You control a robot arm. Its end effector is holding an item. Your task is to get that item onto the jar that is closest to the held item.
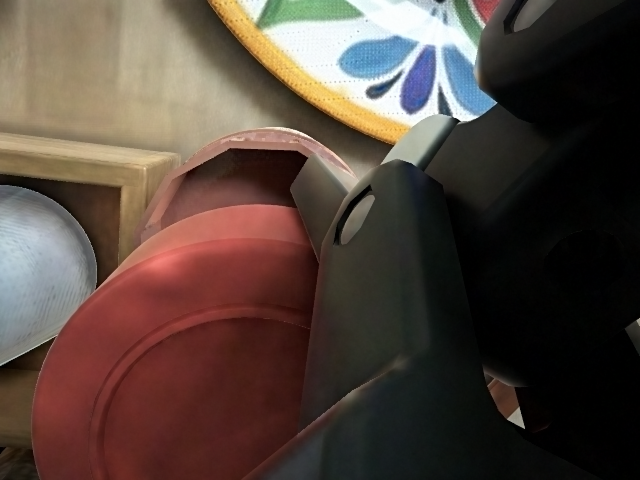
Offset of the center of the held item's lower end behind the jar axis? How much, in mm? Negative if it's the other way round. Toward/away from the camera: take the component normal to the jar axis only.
11.7
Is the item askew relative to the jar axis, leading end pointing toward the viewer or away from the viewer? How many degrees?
1° toward
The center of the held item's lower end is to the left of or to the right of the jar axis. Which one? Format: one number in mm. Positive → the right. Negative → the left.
2.6
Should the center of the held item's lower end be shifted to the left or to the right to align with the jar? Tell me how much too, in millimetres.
2.6 mm left
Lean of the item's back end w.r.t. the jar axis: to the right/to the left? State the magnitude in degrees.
1° left
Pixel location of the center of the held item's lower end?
(262, 375)
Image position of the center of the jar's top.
(262, 268)
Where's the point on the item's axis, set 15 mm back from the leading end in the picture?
(255, 431)
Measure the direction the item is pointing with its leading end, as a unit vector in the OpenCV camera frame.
[-0.04, -0.25, 0.97]
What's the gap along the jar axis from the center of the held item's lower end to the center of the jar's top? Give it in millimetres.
20.1 mm
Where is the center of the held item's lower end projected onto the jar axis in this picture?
(255, 306)
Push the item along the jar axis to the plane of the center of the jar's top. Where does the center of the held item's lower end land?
(267, 326)
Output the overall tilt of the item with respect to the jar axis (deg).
1
